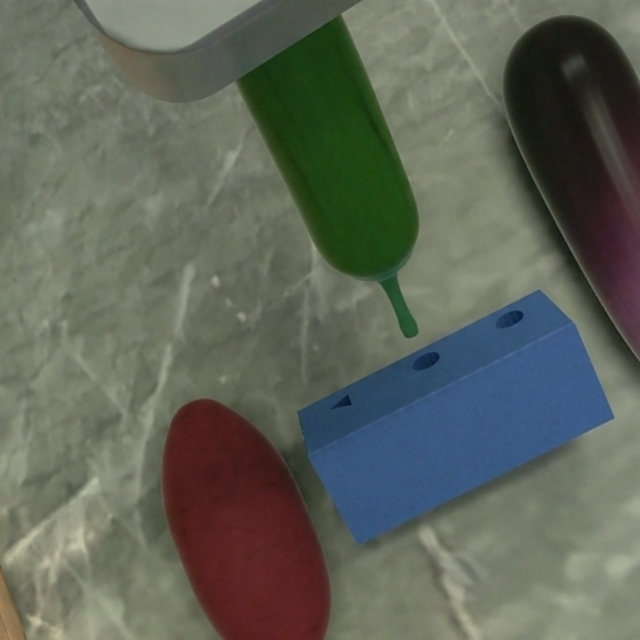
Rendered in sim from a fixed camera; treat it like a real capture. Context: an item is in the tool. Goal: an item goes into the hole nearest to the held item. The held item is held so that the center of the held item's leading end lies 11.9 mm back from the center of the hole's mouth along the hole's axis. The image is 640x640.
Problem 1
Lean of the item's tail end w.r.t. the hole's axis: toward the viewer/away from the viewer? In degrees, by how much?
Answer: 15 degrees toward
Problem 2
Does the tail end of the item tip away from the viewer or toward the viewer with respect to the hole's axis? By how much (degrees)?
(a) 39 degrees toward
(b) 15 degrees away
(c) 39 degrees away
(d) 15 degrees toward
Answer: d
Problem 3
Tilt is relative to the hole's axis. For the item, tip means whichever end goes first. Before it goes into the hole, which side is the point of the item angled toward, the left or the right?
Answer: It's angled toward the left.
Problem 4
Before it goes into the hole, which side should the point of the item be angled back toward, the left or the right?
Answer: It should be angled back toward the right.
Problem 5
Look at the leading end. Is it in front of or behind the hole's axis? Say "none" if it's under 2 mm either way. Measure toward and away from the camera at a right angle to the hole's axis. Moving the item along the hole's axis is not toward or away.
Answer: In front
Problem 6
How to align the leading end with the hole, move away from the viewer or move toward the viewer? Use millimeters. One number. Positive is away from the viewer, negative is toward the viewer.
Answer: 4.9
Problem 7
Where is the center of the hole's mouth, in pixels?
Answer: (425, 361)
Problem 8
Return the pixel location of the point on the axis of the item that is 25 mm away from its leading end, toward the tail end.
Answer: (381, 264)
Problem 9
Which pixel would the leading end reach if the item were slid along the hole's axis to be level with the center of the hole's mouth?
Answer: (428, 368)
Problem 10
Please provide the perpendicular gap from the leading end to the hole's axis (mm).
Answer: 4.9
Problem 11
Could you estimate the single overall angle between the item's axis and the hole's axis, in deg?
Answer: 15
